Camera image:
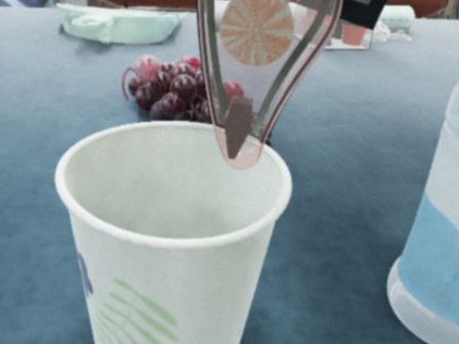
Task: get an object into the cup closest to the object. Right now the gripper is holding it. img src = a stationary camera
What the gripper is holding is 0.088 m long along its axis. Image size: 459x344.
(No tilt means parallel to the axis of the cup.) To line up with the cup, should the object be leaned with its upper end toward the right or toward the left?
Its upper end should be leaned toward the left.
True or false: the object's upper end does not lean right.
false
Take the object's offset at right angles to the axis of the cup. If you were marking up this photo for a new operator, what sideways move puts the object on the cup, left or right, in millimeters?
Left, 18.1 mm
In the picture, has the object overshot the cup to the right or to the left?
It has overshot to the right.
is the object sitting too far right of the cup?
yes
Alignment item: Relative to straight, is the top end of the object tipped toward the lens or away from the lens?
The top end is tipped 2° toward the lens.
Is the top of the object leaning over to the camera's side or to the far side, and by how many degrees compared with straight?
To the camera's side, 2 degrees.
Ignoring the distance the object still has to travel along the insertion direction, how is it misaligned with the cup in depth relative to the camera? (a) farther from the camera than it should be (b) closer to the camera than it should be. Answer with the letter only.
b
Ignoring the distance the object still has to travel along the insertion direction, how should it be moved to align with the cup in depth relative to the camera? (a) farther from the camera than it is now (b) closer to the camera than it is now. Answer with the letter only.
a
